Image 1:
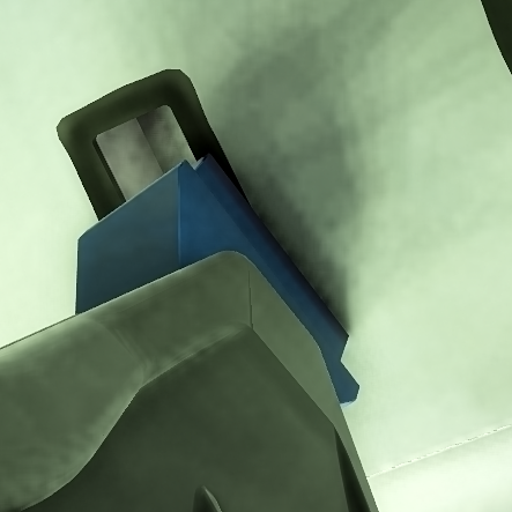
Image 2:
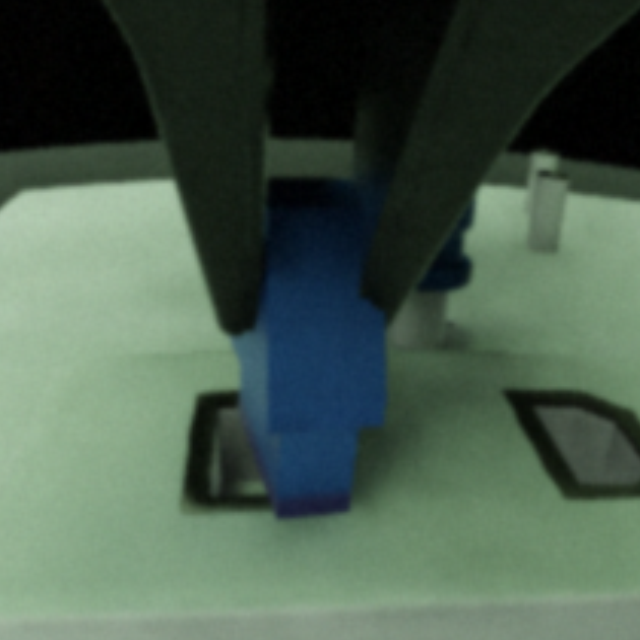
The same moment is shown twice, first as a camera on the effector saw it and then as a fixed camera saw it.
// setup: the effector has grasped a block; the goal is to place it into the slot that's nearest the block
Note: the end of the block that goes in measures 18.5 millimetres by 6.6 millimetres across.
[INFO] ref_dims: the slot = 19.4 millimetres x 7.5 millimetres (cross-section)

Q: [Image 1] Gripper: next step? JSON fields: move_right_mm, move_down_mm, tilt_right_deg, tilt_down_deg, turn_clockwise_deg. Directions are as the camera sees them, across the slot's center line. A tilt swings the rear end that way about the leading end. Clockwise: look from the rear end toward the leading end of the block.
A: {"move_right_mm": -5.6, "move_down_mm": -2.6, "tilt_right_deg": -4, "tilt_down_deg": -1, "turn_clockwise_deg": 11}
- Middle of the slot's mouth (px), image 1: (182, 229)
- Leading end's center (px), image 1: (247, 267)
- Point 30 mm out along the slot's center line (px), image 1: (41, 362)
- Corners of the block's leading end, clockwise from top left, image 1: (145, 198), (209, 152), (349, 336), (285, 379)
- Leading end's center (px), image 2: (289, 458)
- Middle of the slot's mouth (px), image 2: (248, 442)
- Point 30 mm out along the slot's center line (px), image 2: (246, 142)
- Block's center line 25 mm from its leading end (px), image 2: (310, 202)
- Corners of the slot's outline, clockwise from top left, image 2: (216, 400), (283, 399), (289, 494), (207, 496)
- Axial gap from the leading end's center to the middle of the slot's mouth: 0.9 mm
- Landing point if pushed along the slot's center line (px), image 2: (289, 466)
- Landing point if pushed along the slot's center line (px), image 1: (250, 264)
